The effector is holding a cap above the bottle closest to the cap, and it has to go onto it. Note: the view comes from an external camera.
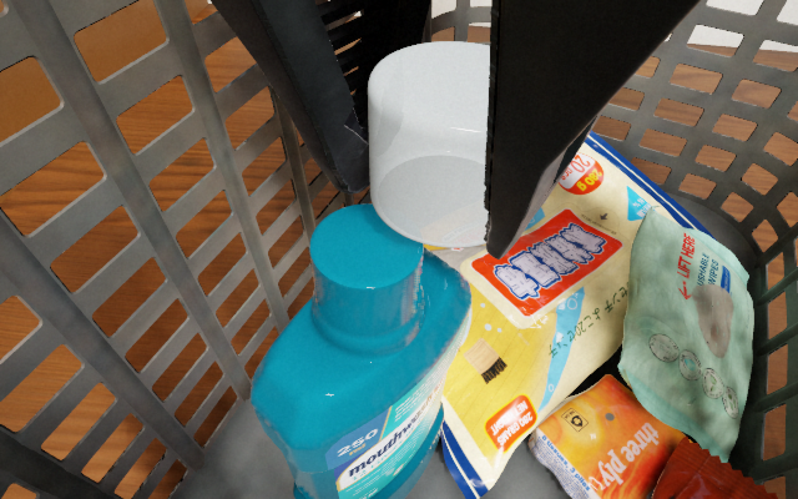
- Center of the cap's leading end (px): [446, 195]
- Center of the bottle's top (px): [366, 240]
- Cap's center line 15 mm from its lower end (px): [454, 135]
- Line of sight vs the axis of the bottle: 42°
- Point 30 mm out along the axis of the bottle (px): [363, 130]
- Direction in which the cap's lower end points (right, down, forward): [-0.03, 0.70, 0.71]
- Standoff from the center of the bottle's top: 10.6 mm
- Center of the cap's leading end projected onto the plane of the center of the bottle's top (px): [442, 228]
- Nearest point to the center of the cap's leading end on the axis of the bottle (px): [366, 206]
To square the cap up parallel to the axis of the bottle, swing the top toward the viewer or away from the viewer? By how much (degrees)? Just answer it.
4° toward
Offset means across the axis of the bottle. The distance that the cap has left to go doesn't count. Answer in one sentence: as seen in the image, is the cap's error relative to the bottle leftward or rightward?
Its error is rightward.
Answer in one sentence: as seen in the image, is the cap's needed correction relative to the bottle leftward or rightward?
Its needed correction is leftward.
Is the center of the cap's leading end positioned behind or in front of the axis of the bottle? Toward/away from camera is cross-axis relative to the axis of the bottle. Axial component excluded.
Behind
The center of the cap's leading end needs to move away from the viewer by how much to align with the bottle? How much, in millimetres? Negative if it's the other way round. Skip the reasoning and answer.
-4.9
